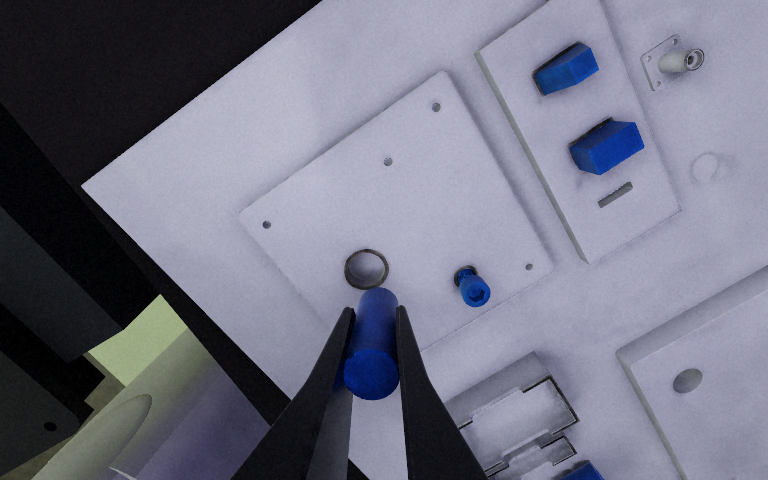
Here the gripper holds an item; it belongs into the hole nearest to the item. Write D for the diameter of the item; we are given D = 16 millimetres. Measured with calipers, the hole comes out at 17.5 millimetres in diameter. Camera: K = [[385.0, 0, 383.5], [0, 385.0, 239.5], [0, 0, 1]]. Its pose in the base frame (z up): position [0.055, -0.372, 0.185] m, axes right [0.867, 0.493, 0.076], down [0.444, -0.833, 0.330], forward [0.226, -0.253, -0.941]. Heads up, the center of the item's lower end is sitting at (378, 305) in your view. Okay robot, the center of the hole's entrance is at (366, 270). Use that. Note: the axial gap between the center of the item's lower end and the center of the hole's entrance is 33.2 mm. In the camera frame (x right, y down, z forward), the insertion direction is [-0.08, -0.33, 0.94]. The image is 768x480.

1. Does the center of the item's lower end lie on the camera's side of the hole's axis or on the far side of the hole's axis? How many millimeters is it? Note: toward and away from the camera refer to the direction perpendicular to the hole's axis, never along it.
far side, 1.3 mm
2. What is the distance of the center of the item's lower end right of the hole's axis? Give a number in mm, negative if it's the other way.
3.7
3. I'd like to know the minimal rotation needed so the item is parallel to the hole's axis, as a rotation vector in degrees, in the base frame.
[2, 8, 0]
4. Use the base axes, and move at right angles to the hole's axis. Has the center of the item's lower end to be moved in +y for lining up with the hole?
no
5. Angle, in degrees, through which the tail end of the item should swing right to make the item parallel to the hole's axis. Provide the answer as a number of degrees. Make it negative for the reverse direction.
5.6
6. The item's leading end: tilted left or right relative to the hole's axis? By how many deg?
right, 5.6 deg
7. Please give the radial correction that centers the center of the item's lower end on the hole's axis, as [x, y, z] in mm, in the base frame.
[-3.8, -1.1, 0.0]
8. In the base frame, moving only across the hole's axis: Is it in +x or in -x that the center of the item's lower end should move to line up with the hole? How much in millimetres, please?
-x, 3.8 mm
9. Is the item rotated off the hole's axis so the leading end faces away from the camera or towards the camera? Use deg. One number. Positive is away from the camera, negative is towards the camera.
6.3
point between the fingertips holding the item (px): (373, 310)
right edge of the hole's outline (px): (384, 268)
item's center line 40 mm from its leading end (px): (372, 359)
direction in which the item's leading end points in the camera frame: [0.03, -0.23, 0.97]
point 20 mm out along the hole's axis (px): (367, 289)
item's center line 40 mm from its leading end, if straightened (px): (387, 370)
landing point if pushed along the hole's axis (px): (374, 271)
